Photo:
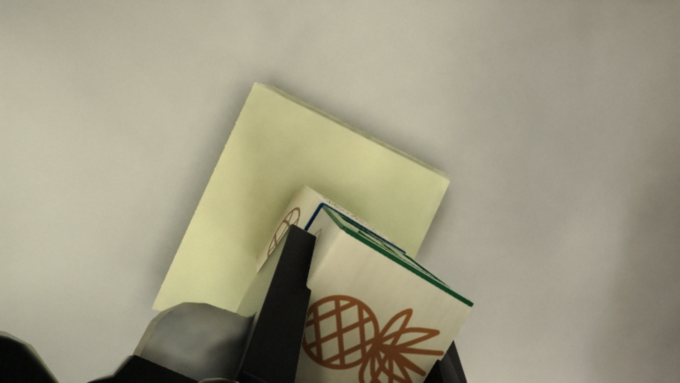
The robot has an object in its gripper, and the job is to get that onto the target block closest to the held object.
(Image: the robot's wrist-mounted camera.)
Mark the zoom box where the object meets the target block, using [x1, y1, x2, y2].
[190, 153, 420, 383]
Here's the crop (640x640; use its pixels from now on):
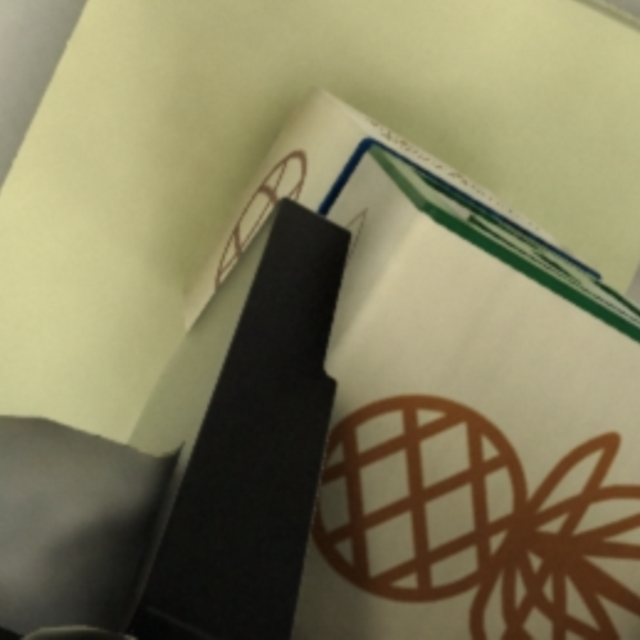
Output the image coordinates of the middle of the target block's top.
[411, 339]
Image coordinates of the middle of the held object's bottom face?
[421, 358]
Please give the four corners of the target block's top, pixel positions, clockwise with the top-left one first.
[367, 132], [608, 275], [452, 525], [194, 411]
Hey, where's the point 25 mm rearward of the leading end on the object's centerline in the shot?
[483, 483]
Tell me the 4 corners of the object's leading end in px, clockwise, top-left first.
[370, 141], [630, 298], [469, 562], [198, 421]
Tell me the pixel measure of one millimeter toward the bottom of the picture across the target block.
9.8
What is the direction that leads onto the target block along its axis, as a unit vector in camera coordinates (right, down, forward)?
[-0.28, -0.18, 0.94]
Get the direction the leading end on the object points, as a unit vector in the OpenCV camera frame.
[-0.16, -0.09, 0.98]
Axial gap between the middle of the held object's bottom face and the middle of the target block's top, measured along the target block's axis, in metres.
0.0030 m
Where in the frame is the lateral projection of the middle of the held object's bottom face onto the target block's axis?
[420, 353]
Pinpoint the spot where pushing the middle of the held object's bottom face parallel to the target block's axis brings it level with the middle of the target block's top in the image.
[412, 344]
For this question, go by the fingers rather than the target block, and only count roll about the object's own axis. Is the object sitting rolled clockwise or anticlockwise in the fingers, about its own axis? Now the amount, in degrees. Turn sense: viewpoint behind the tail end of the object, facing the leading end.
Clockwise, 0.7 degrees
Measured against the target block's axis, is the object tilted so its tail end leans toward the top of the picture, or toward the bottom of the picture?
Up
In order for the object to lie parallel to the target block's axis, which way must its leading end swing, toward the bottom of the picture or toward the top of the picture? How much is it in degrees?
Up, 5.9 degrees
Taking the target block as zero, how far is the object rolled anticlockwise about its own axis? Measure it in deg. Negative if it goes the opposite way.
-0.1
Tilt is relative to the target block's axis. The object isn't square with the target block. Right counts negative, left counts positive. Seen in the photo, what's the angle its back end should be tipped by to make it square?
-6.5°
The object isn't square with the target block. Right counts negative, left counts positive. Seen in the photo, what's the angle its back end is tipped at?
6.5°
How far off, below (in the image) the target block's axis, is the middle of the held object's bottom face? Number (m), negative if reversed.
+0.0005
